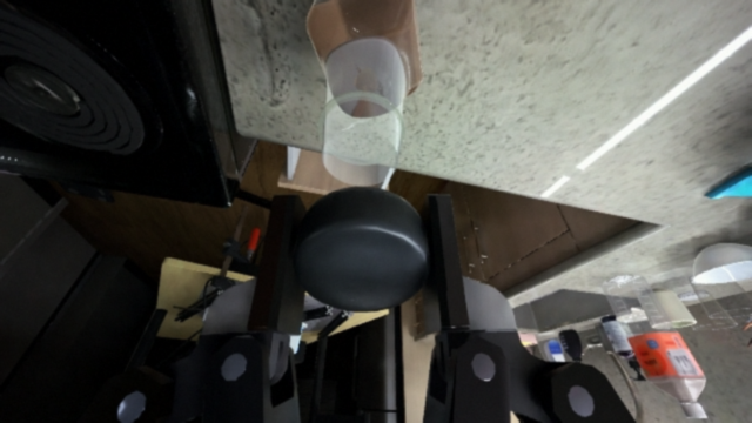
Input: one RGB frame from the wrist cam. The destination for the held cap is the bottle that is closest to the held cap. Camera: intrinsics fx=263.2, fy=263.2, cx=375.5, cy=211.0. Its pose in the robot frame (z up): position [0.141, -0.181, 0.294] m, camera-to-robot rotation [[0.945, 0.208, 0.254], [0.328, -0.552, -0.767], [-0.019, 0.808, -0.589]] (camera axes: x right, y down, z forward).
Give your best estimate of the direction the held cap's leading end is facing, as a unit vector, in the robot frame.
[0.07, -0.29, -0.96]

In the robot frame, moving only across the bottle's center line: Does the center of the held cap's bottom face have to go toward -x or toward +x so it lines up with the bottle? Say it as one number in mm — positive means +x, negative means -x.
-2.9

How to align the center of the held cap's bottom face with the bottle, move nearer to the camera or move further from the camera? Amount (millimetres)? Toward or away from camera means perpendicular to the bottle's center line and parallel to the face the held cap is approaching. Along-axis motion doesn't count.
Nearer, 0.1 mm

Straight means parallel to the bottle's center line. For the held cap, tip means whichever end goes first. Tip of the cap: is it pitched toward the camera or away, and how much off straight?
Away, 17.2°

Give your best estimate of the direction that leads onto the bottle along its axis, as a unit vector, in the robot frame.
[0.00, 0.00, -1.00]

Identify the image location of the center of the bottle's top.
(360, 161)

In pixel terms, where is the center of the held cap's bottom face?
(363, 237)

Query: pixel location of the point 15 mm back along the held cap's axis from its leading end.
(361, 273)

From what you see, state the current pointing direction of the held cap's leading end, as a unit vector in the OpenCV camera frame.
[-0.01, -0.60, 0.80]

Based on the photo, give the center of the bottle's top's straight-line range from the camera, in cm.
10.8 cm

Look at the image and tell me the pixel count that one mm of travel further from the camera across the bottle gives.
1.8

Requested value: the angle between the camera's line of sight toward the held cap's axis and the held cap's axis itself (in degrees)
42.3 deg

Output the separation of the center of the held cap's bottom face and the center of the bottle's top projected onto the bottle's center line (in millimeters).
35.0 mm

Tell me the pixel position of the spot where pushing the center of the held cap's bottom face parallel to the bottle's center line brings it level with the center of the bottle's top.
(367, 162)

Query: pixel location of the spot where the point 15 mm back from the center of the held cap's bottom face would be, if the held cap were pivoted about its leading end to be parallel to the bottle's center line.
(360, 281)

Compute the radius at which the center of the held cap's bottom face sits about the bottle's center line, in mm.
2.9 mm
